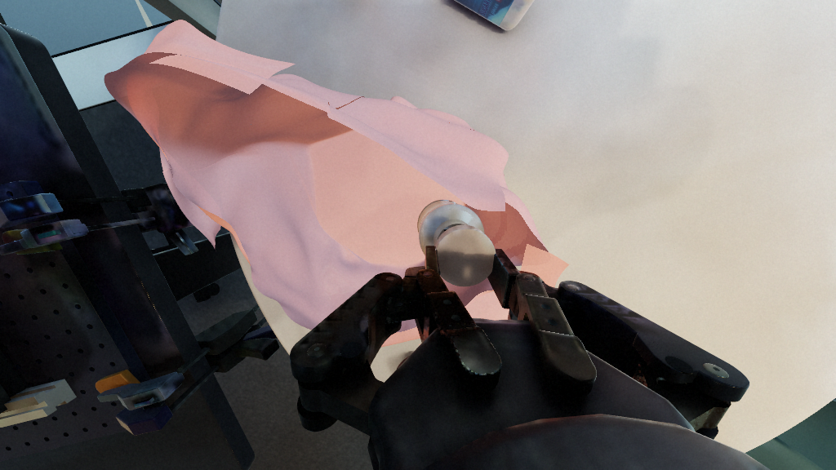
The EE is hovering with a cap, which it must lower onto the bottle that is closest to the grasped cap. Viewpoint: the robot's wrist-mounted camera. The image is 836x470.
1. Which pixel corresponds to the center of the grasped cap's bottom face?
(462, 252)
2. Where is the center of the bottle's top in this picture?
(457, 244)
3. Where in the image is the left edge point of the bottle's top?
(436, 244)
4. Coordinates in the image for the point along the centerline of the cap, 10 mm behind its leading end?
(464, 257)
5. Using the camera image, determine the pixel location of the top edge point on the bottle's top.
(457, 223)
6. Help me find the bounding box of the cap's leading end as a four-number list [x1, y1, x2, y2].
[434, 225, 491, 279]
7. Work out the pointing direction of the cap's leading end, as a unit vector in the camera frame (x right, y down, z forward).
[0.05, -0.22, 0.97]
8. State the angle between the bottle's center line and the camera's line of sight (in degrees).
17
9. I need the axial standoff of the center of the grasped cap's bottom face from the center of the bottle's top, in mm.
16
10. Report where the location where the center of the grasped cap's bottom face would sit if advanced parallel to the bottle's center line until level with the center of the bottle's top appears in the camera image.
(458, 247)
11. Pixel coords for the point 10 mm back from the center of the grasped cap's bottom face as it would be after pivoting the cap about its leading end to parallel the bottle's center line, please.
(465, 257)
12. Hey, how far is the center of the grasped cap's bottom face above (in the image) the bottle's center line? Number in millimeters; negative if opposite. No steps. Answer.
-2
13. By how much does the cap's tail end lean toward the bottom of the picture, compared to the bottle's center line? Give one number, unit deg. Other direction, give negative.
+2
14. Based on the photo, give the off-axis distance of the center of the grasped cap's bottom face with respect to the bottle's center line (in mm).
3
